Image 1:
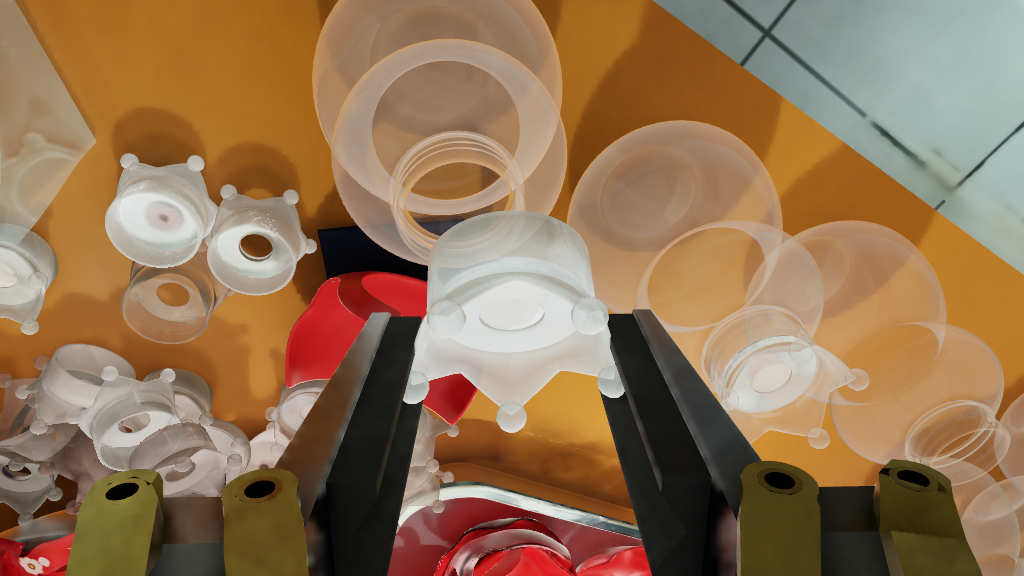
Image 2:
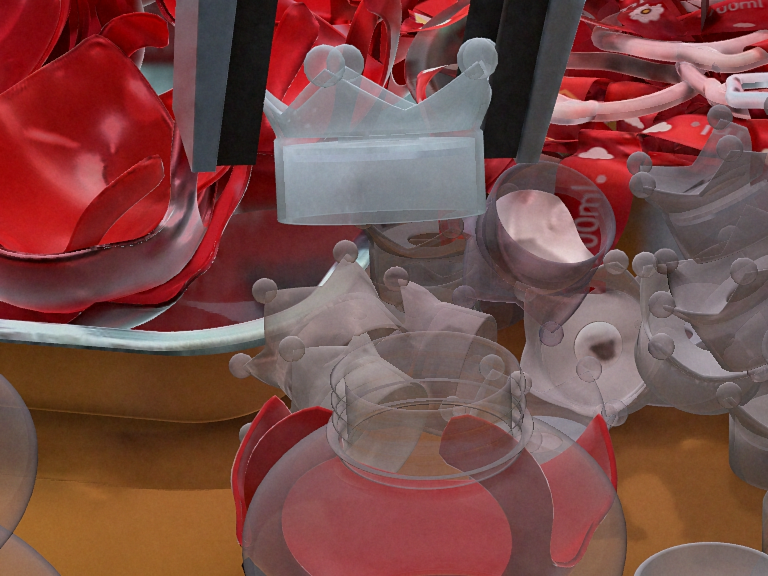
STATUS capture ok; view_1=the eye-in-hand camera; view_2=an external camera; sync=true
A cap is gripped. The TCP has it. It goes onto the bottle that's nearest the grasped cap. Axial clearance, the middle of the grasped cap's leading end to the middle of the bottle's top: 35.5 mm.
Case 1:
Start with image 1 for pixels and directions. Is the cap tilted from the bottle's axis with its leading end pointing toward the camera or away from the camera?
toward

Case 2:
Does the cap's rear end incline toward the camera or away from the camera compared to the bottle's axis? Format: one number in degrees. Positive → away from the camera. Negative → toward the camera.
18.1

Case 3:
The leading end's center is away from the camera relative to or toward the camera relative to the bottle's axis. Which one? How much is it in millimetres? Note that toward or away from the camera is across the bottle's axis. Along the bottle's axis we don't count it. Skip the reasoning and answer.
3.8 mm toward

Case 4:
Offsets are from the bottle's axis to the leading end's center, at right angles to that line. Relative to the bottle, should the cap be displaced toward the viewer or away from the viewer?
Away from the viewer

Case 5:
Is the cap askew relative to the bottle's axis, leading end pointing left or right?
right

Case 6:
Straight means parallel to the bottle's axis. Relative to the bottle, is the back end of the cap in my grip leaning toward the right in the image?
No

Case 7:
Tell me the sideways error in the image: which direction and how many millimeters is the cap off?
Right, 9.3 mm
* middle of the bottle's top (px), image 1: (462,215)
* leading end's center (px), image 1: (508,264)
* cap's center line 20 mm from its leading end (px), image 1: (513,334)
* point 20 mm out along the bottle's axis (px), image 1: (468,252)
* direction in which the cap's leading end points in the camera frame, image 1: [-0.05, -0.80, 0.60]
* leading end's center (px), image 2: (382,217)
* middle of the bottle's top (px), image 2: (425,369)
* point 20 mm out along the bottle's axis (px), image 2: (421,275)
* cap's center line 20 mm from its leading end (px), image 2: (377,109)
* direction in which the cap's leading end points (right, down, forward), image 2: [0.04, 0.99, 0.09]
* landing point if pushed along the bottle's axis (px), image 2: (390,388)
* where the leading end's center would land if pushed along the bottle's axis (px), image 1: (491,197)
